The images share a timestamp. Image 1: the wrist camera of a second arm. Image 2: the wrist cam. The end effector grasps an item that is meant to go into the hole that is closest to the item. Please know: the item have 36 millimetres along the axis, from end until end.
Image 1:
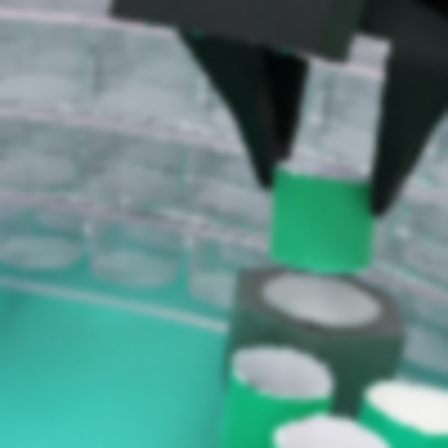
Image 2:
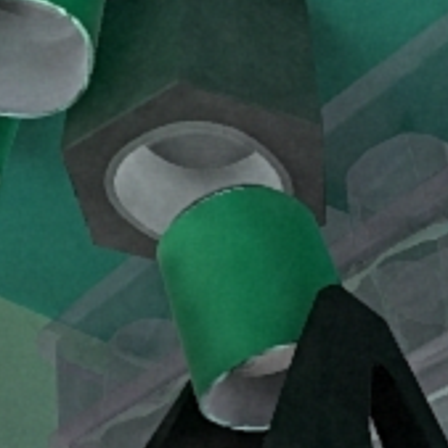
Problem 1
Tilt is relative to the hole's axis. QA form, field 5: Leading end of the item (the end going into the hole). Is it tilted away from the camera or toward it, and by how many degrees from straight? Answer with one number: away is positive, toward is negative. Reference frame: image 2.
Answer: -2°
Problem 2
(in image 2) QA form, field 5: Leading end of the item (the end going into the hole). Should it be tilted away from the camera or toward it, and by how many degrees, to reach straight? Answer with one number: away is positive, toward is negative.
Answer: 2°
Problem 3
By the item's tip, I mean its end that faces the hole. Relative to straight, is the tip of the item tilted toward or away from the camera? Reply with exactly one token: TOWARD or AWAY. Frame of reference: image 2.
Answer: TOWARD
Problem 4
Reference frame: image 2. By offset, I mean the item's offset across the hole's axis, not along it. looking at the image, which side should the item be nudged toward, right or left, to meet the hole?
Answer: left
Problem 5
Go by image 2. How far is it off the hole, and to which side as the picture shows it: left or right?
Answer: 6.1 mm to the right
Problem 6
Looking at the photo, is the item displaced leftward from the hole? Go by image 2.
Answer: No
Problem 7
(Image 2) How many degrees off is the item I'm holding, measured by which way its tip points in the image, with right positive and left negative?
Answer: -14°
